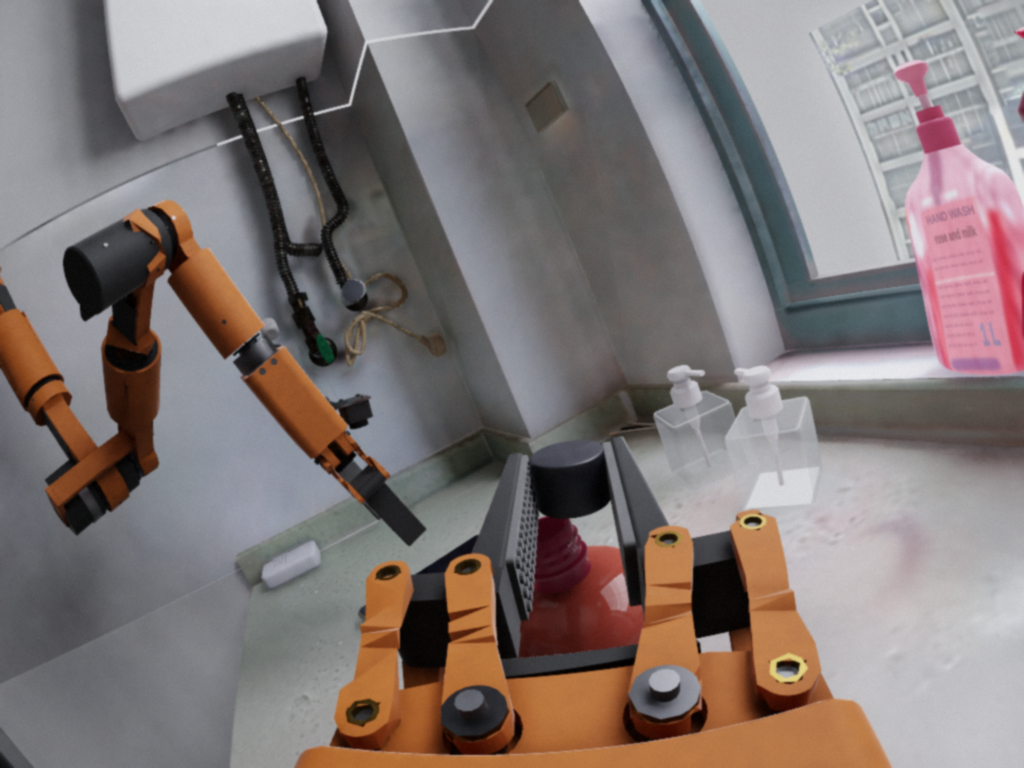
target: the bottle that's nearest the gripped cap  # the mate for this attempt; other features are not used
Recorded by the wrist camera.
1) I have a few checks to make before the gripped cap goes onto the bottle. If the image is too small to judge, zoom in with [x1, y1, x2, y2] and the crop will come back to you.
[460, 380, 690, 610]
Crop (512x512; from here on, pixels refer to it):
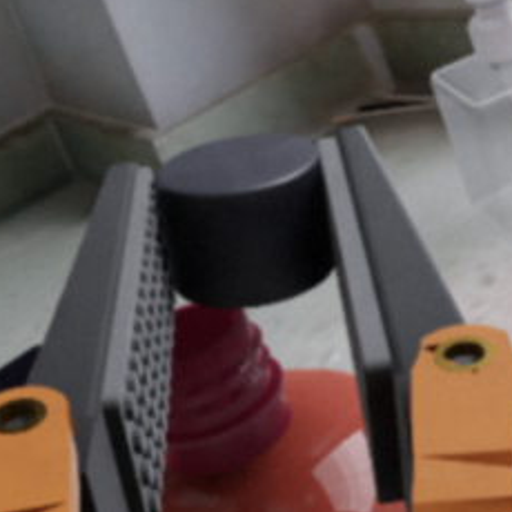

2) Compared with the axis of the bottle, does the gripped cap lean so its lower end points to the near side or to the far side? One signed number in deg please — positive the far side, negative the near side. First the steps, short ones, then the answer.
If it were straight, the gripped cap would be seen about 66° from end-on
It's seen about 65° from end-on
Its top leans 66 - 65 = 1° to the near side, so its lower end points to the far side
Answer: 1

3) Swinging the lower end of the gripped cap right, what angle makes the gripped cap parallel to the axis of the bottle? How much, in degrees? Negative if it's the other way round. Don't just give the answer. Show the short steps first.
Lower end at [255, 271]
10 mm back along its center line: [245, 213]
If it were straight, that would be at [232, 216]
The difference has a component of 13.0 px right
At about 6.52 px/mm, that's 13.0 / 6.52 = 2.0 mm
Its top leans asin(2.0 / 10) = 12° that way, so its lower end points left
Answer: 12

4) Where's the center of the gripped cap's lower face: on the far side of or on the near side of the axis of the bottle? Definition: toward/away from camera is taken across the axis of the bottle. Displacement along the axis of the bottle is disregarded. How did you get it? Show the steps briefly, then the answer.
Lower end at [255, 271], bottle at [182, 333]
Gap along the axis ≈ 9.1 mm
Pushed straight on, it lands at [274, 319]
Its miss has a component of 22.4 px to the near side
Scale that way ≈ 2.7 px/mm
Offset = 22.4 / 2.7 = 8.3 mm
Answer: near side
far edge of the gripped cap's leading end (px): [239, 241]
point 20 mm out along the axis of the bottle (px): [137, 231]
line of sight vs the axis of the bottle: 64 degrees
